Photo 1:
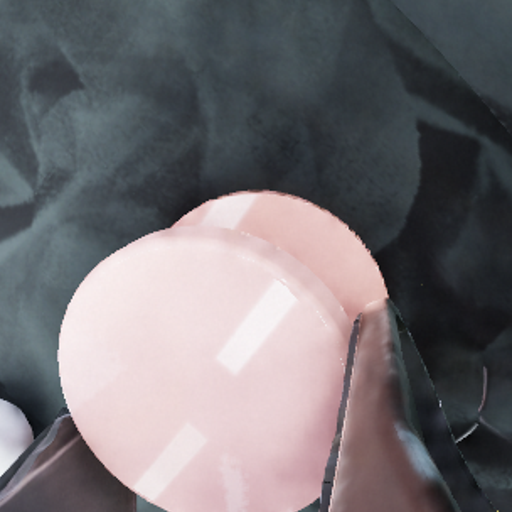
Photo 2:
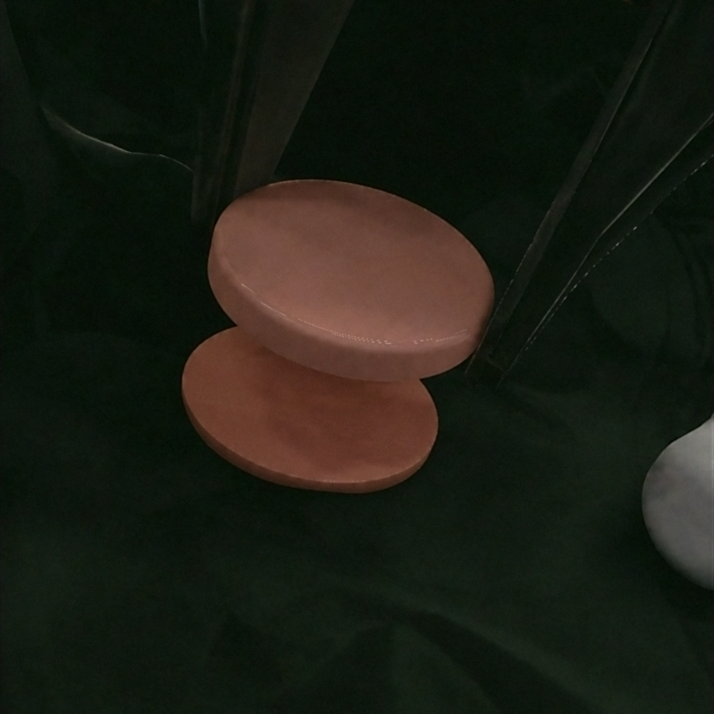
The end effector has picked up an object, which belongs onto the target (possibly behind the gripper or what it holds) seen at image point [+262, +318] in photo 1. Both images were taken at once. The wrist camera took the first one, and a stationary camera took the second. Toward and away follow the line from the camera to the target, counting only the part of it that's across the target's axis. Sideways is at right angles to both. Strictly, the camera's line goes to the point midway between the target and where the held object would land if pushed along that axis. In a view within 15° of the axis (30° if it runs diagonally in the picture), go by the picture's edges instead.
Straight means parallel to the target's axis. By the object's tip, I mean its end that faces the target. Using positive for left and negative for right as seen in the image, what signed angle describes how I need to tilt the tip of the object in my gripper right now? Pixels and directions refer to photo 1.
4.7°
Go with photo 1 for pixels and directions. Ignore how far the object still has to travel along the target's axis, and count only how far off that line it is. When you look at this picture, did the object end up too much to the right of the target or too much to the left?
left
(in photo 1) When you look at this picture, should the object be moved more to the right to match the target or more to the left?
right
